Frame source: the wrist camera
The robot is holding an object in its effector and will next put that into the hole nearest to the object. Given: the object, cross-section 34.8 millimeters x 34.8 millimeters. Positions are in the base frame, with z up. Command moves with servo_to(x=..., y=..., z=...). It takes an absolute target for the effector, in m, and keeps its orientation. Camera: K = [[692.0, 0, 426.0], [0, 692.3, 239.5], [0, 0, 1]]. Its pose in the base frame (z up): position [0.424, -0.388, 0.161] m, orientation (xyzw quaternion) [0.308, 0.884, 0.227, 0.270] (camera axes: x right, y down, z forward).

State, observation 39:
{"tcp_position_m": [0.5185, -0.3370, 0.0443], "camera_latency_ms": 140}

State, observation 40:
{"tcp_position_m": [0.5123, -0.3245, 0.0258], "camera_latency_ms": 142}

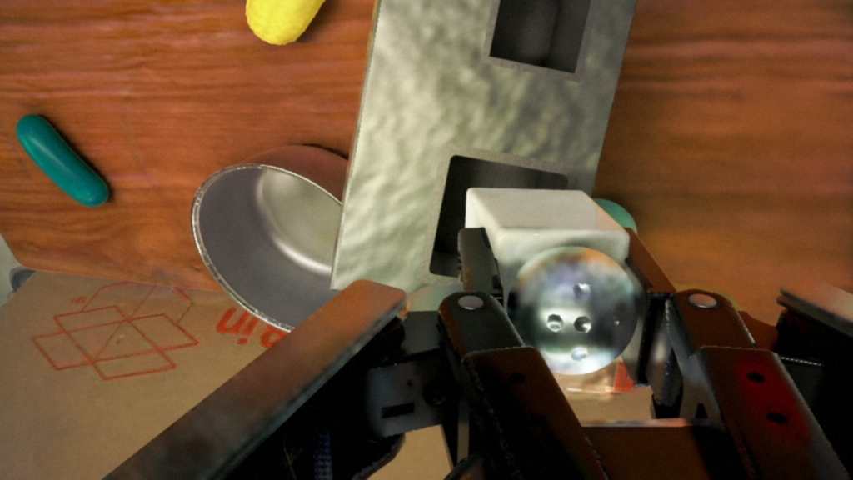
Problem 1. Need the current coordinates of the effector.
[0.5123, -0.3245, 0.0258]

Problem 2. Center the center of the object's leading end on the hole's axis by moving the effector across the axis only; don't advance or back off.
servo_to(x=0.5126, y=-0.3300, z=0.0260)
